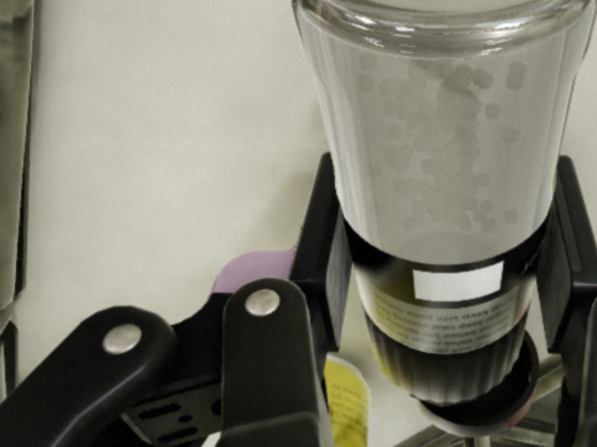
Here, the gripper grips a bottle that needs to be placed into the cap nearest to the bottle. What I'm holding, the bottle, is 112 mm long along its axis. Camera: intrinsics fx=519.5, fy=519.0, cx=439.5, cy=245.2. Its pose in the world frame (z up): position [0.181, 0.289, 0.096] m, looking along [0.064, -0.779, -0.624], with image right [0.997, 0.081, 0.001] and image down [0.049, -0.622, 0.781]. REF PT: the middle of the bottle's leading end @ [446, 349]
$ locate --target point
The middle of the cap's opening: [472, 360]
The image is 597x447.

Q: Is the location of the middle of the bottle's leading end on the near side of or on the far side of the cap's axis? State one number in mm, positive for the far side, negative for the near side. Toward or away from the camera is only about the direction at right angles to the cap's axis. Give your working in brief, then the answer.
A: Leading end at [446, 349], cap at [472, 360]
Gap along the axis ≈ 7.8 mm
Pushed straight in, it lands at [446, 361]
Its miss has a component of 1.1 px to the near side
Scale that way ≈ 2.93 px/mm
Offset = 1.1 / 2.93 = 0.4 mm
Answer: -0.4
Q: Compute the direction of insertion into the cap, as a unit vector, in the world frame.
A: [0.11, -0.99, 0.01]
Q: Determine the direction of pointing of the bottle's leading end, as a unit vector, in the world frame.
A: [0.09, -1.00, 0.02]
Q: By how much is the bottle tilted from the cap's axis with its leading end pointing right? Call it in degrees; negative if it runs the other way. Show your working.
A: Leading end at [446, 349]
50 mm back along its center line: [445, 243]
If it were straight, that would be at [440, 245]
The difference has a component of 4.7 px right
At about 4.41 px/mm, that's 4.7 / 4.41 = 1.1 mm
Its tail end leans asin(1.1 / 50) = 1° that way, so its leading end points left
Answer: -1
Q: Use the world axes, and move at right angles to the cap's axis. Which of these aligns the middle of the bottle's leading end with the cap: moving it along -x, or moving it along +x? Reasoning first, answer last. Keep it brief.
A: Move right ≈ 8.0 mm, along [0.99, 0.11, 0.02]
Move to the far side ≈ 0.4 mm, along [0.02, 0.00, -1.00]
x: 8.0 × 0.99 + 0.4 × 0.02 = 7.9 mm
Answer: +x
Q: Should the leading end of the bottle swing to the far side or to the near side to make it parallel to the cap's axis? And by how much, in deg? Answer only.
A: Far side, 1 degree
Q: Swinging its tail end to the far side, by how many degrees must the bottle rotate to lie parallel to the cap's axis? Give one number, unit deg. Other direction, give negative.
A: -1
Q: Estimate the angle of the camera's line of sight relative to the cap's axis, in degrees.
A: 27 degrees
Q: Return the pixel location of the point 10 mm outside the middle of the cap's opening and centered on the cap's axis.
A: [472, 344]
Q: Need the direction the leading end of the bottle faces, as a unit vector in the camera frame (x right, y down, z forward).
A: [0.01, 0.64, 0.77]
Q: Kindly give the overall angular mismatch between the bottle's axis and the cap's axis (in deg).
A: 1 degree
